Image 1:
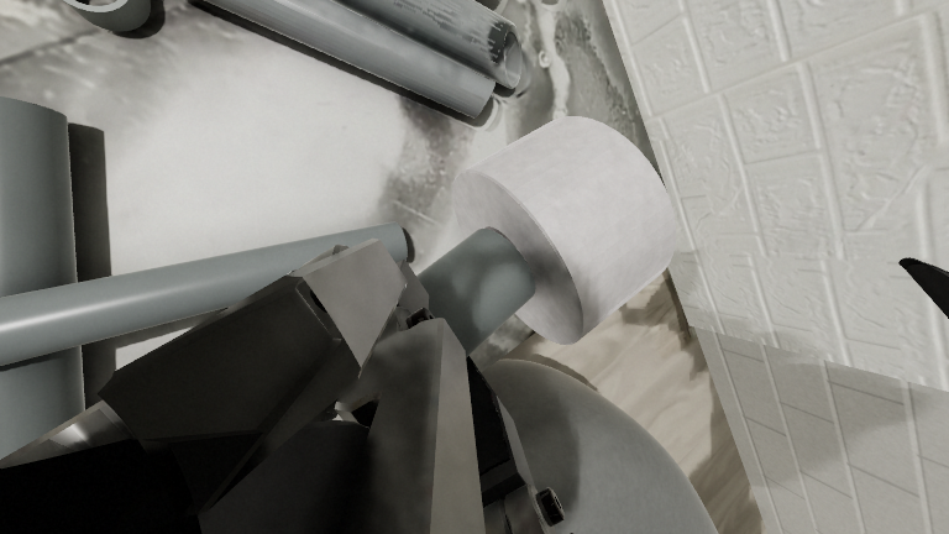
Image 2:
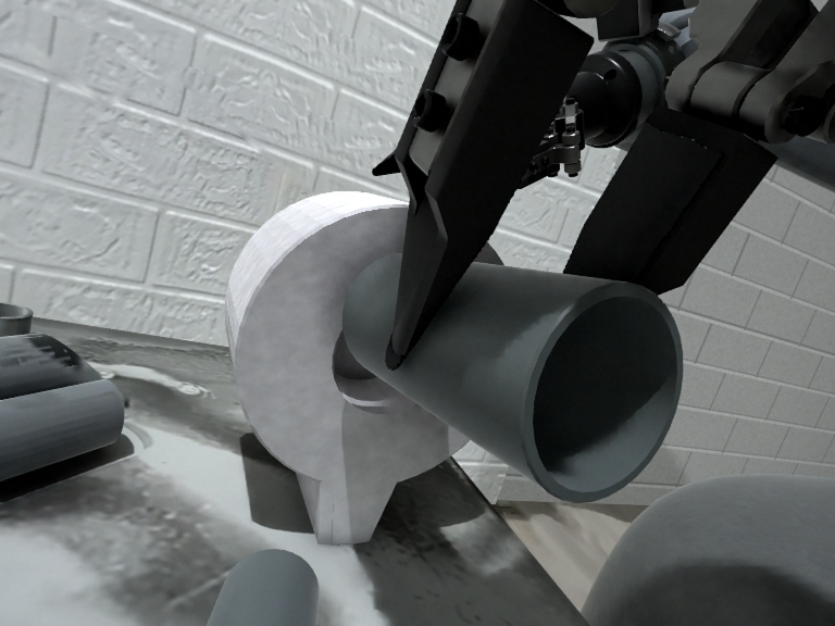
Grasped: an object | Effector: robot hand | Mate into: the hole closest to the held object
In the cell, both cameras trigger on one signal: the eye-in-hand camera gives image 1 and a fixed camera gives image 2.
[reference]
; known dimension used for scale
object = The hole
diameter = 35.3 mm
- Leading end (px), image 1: (503, 264)
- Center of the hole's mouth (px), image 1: (507, 262)
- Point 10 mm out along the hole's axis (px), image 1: (488, 275)
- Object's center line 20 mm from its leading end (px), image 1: (464, 296)
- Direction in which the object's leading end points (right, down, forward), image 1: [0.73, -0.58, 0.37]
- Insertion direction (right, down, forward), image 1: [0.81, -0.53, 0.26]
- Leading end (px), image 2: (401, 315)
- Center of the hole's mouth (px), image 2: (393, 357)
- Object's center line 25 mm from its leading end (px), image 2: (452, 335)
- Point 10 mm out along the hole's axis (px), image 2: (407, 370)
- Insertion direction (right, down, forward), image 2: [-0.39, -0.28, 0.88]
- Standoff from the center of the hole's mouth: 7.0 mm
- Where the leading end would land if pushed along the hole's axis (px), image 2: (392, 308)
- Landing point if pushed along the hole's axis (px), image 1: (517, 254)

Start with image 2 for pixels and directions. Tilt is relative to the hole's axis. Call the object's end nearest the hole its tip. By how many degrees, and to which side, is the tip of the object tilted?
5° to the left

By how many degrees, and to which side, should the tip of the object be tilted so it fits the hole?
5° to the right

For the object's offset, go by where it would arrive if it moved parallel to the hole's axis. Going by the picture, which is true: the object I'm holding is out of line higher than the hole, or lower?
higher

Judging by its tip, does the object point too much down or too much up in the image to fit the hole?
down

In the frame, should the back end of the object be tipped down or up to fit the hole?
down
